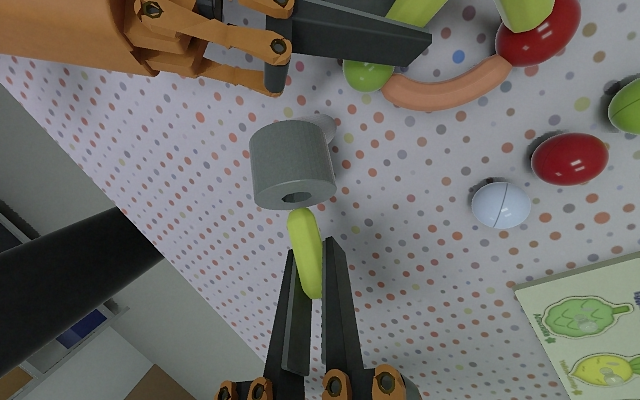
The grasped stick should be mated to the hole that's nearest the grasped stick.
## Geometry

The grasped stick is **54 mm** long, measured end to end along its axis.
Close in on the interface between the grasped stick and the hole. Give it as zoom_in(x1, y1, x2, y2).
zoom_in(220, 140, 400, 320)
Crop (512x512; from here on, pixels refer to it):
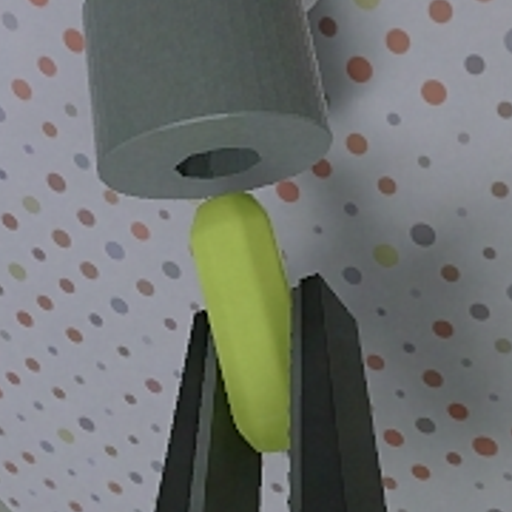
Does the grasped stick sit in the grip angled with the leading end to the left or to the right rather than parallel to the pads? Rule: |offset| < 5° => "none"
none
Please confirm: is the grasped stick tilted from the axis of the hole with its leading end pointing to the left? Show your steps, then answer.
Leading end at [223, 199]
50 mm back along its center line: [283, 427]
If it were straight, that would be at [261, 434]
The difference has a component of 23.6 px to the right
At about 4.91 px/mm, that's 23.6 / 4.91 = 4.8 mm
Its tail end leans asin(4.8 / 50) = 6° that way, so its leading end points to the left
=> yes
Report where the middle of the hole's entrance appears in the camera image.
[218, 163]
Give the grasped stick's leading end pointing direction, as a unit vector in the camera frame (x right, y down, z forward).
[-0.27, -0.93, 0.24]
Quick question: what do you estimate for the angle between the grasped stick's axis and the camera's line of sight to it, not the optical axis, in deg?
77°
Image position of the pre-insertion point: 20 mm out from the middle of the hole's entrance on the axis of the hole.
[232, 250]
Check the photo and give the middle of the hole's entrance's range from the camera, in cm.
15.0 cm
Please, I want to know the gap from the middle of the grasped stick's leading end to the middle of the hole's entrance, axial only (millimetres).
7.9 mm
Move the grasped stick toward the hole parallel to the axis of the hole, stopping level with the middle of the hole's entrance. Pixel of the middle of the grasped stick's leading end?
[218, 166]
